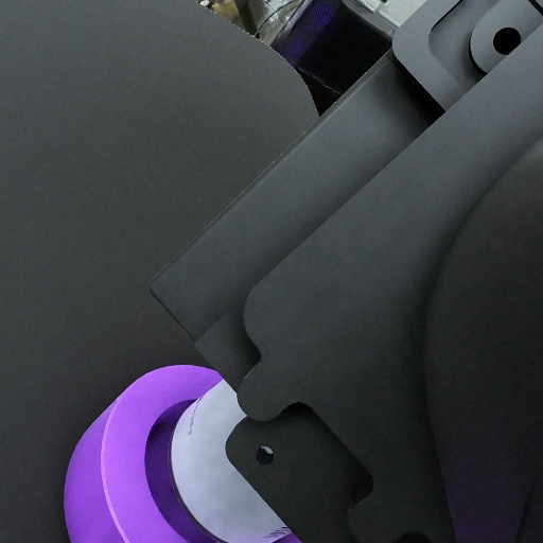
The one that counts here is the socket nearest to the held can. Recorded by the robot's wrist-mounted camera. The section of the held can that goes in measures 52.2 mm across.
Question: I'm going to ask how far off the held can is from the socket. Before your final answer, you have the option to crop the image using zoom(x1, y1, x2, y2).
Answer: zoom(70, 223, 390, 543)
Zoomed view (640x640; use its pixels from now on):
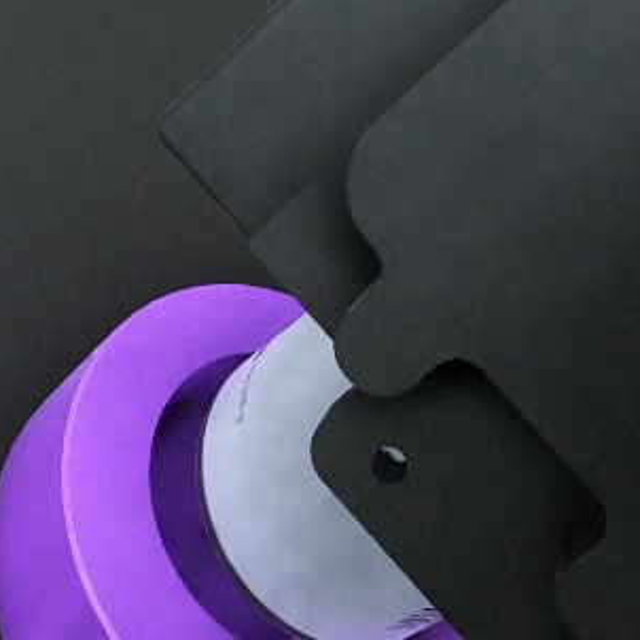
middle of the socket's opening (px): (290, 495)
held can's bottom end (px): (323, 495)
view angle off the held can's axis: 42°
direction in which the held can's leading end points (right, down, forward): [-0.61, 0.57, 0.55]
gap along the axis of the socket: 0.0030 m
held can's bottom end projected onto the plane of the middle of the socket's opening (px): (313, 502)
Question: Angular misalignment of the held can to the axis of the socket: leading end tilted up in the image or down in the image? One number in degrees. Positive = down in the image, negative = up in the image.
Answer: -1
